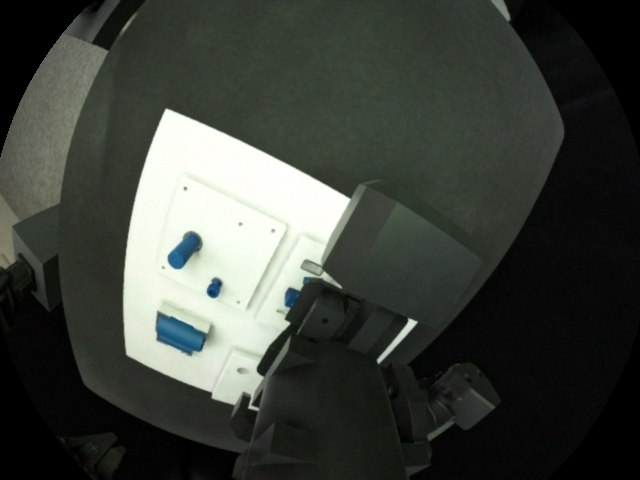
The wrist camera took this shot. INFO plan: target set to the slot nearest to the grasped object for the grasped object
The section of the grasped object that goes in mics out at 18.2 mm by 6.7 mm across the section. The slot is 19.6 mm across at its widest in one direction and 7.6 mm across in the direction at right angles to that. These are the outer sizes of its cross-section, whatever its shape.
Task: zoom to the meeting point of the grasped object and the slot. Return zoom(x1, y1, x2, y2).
zoom(270, 220, 370, 320)
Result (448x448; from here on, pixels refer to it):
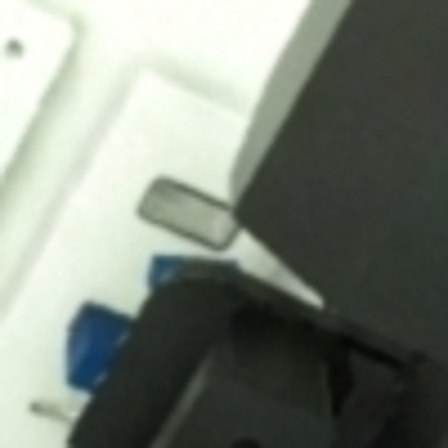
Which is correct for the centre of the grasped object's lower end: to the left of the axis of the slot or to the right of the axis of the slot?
left
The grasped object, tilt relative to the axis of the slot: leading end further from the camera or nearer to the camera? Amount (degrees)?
2° nearer
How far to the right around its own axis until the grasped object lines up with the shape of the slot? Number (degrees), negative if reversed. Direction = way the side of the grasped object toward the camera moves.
16
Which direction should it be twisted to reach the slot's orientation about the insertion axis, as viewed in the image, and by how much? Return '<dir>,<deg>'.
clockwise,16
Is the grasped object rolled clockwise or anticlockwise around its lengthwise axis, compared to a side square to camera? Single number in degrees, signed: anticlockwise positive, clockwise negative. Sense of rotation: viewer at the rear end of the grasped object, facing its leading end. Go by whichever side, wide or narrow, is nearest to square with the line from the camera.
-33
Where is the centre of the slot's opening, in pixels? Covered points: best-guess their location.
(192, 214)
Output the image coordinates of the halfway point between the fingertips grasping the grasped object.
(237, 334)
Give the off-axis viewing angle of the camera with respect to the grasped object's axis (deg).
36
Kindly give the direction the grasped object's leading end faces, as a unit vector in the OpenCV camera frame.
[-0.27, -0.38, 0.88]
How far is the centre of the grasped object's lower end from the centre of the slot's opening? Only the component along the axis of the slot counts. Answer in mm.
19 mm
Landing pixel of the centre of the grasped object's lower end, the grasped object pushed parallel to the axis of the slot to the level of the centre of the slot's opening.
(182, 223)
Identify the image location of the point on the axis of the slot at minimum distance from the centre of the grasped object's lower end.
(202, 261)
